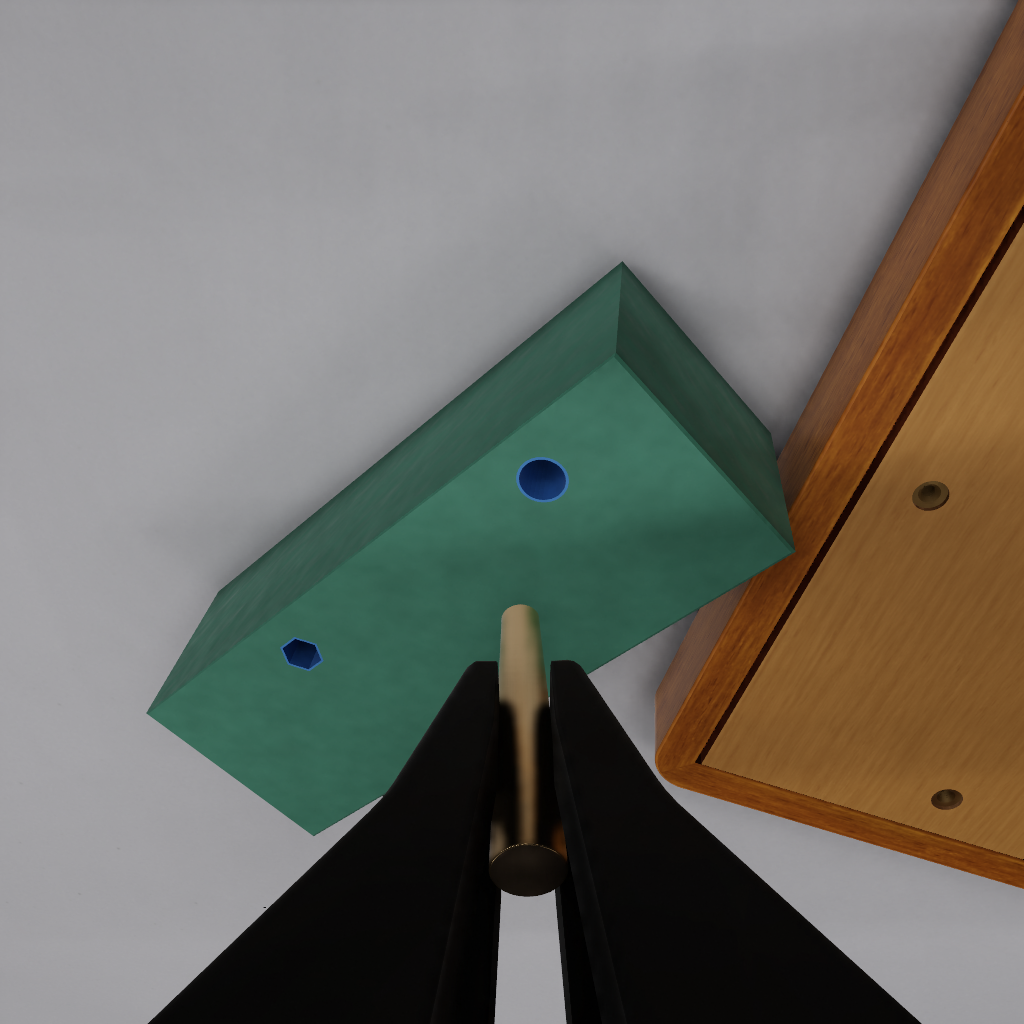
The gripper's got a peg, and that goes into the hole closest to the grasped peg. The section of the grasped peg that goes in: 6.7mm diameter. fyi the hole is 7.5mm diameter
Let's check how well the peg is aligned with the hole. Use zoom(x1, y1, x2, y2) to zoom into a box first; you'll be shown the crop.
zoom(270, 320, 770, 820)
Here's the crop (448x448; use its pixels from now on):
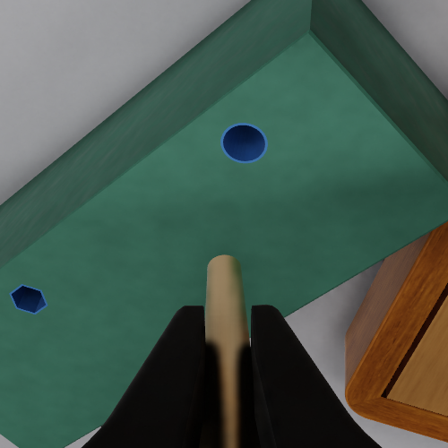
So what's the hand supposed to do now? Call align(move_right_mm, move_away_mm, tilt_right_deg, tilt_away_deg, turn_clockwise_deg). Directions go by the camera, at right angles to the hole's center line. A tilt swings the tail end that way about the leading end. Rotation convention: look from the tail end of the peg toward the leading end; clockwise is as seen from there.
align(-0.4, -2.2, -7, 4, 0)
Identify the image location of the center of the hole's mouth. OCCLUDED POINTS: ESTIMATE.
(244, 143)
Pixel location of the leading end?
(224, 268)
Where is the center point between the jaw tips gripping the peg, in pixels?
(228, 341)
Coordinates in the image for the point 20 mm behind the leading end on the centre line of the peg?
(227, 362)
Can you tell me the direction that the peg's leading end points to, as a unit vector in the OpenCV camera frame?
[-0.01, -0.51, 0.86]
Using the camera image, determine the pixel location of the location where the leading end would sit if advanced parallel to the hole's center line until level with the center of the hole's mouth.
(244, 154)
